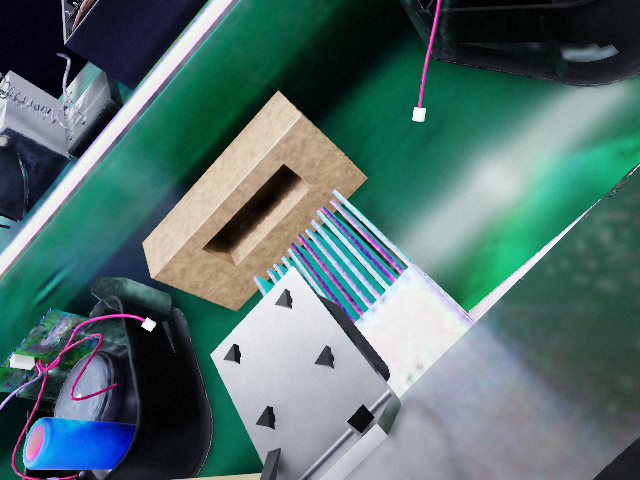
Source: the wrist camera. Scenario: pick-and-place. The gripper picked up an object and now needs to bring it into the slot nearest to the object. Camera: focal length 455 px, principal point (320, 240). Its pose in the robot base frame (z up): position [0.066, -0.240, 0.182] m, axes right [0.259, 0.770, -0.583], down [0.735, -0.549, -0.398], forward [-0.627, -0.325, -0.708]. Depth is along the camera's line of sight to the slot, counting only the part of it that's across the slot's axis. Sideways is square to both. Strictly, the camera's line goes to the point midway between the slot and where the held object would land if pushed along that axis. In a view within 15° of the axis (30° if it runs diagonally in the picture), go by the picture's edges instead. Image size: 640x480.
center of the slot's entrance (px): (257, 217)
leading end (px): (306, 242)
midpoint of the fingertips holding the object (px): (448, 420)
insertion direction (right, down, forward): [-0.42, -0.60, 0.68]
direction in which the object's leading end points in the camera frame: [-0.47, -0.56, 0.68]
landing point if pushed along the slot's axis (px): (290, 218)
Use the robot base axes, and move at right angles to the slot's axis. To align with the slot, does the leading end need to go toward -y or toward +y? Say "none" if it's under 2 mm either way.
-y
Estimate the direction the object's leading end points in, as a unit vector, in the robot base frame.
[-0.96, -0.28, 0.01]
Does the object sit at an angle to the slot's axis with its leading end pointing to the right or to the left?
left
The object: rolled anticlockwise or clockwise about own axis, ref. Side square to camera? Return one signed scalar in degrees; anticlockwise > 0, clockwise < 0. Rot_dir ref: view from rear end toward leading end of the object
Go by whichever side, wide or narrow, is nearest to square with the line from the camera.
12
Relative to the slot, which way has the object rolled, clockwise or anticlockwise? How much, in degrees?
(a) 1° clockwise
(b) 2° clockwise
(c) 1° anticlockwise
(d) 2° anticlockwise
b
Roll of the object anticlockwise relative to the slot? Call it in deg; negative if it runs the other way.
-2
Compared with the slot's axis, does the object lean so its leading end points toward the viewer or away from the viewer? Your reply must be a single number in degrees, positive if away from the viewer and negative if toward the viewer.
1
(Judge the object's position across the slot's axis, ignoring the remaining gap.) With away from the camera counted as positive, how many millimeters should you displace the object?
-13 mm
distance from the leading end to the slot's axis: 19 mm
